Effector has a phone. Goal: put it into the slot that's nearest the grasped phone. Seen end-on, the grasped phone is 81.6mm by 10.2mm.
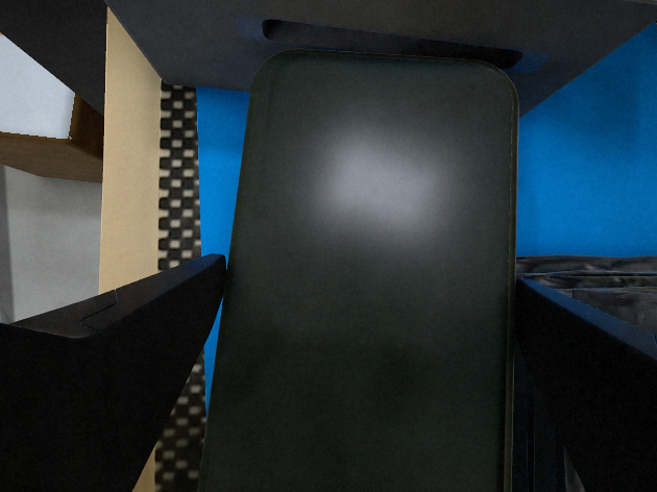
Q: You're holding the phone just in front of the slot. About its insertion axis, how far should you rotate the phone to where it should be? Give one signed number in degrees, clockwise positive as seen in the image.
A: +5.9°
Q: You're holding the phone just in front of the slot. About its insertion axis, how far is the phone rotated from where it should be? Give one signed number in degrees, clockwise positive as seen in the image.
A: -5.9°
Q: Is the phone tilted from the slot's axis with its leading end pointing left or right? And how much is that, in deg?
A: 0.4 degrees left
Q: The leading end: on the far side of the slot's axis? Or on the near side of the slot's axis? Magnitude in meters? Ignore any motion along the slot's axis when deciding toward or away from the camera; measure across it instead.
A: 0.000 m
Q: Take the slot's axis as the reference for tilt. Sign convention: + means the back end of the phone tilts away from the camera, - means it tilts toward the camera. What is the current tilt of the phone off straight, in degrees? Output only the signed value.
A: -4.0
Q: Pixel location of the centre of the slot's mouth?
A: (392, 45)
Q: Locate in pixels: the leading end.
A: (385, 59)
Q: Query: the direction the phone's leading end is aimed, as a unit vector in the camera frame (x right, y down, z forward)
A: [0.09, -0.98, 0.15]
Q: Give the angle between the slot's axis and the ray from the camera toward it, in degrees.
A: 58.1
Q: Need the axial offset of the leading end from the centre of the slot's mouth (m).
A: 0.005
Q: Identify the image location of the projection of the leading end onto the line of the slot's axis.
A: (391, 59)
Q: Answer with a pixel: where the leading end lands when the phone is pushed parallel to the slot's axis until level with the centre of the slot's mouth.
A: (386, 45)
